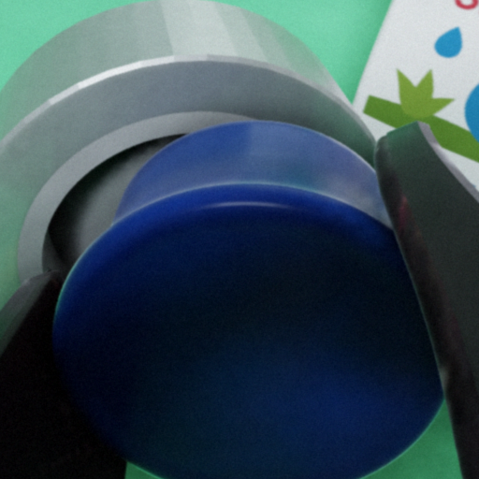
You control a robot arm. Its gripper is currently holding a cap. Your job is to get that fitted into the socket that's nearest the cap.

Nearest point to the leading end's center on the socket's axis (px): [195, 285]
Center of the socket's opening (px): [189, 254]
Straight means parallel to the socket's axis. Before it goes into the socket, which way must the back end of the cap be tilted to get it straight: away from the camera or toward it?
The back end must be tilted 5° away from the camera.
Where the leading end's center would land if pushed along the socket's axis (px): [247, 215]
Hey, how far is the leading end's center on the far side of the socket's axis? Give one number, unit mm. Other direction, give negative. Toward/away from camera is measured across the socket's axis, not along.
-4.3
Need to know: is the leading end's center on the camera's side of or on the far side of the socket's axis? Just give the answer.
Camera's side
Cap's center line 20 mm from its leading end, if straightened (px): [292, 352]
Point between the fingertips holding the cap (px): [237, 250]
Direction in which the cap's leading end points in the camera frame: [0.04, -0.40, 0.91]
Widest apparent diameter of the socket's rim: 286 px
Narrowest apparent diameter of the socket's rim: 218 px
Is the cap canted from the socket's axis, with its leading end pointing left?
No
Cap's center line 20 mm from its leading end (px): [252, 349]
